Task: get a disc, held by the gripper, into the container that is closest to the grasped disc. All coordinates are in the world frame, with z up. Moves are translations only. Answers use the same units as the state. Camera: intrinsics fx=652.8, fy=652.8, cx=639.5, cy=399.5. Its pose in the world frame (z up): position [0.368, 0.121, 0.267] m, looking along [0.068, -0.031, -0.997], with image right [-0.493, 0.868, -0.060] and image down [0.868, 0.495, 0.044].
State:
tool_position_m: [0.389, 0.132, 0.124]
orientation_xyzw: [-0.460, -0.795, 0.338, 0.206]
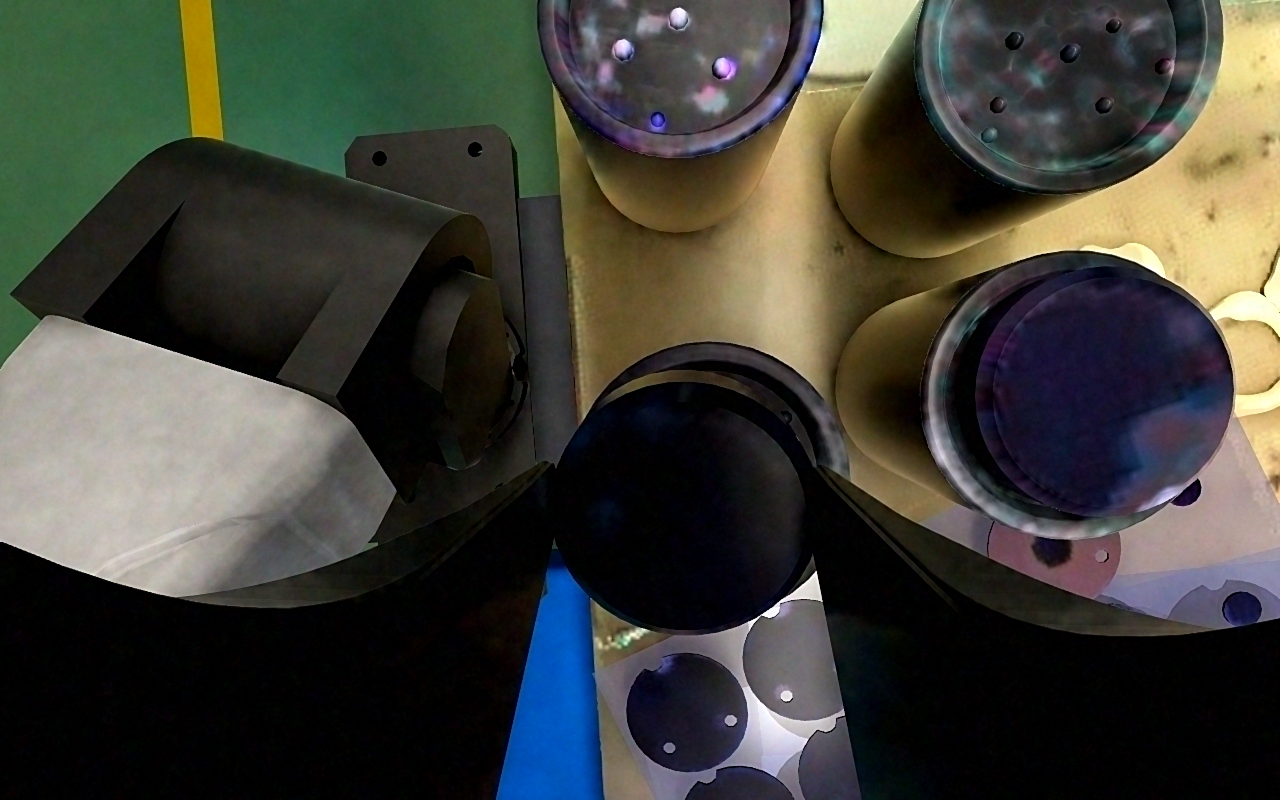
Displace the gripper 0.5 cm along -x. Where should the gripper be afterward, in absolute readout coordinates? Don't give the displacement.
[0.384, 0.132, 0.124]
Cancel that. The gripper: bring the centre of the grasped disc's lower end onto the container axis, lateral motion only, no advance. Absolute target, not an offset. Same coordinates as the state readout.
[0.386, 0.138, 0.124]
